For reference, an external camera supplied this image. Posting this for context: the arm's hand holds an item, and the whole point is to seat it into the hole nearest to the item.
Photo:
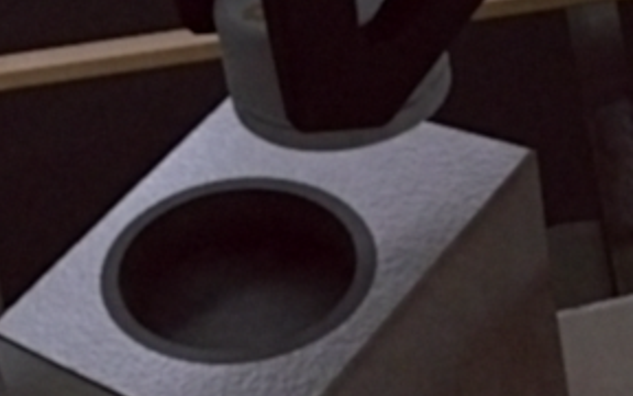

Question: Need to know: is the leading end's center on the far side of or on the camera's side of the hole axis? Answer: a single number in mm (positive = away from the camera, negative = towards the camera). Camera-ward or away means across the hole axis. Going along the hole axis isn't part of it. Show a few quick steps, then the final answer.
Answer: Leading end at [338, 89], hole at [233, 264]
Gap along the axis ≈ 22.4 mm
Pushed straight in, it lands at [360, 201]
Its miss has a component of 41.8 px away from the camera
Scale that way ≈ 4.29 px/mm
Offset = 41.8 / 4.29 = 9.7 mm
So: 9.7
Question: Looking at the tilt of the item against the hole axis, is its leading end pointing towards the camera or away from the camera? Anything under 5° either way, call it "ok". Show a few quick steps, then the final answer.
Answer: If it were straight, the item would be seen about 53° from end-on
It's seen about 55° from end-on
Its rear end leans 55 - 53 = 2° away from the camera, so its leading end points towards the camera
So: ok
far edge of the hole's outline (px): [221, 190]
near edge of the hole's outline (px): [247, 348]
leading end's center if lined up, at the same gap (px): [205, 154]
